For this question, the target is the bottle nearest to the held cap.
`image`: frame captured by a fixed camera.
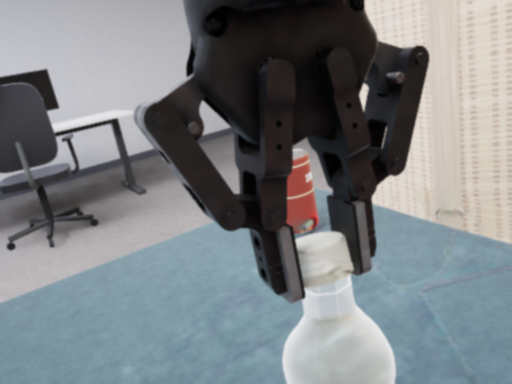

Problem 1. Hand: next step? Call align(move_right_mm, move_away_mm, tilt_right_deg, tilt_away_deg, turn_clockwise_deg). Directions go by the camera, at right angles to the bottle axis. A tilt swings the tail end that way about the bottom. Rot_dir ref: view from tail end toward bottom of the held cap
align(1.5, -2.5, 4, -10, 0)
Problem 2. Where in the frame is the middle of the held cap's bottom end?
(321, 274)
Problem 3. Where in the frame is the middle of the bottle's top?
(325, 281)
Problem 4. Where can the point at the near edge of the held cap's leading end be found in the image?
(322, 285)
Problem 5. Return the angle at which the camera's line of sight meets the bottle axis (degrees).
60.4°
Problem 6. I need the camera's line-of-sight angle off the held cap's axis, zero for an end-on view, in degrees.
71.1°
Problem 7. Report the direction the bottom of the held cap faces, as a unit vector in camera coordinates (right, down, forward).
[0.25, 0.96, 0.12]
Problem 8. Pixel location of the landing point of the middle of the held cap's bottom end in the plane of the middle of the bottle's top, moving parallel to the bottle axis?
(321, 279)
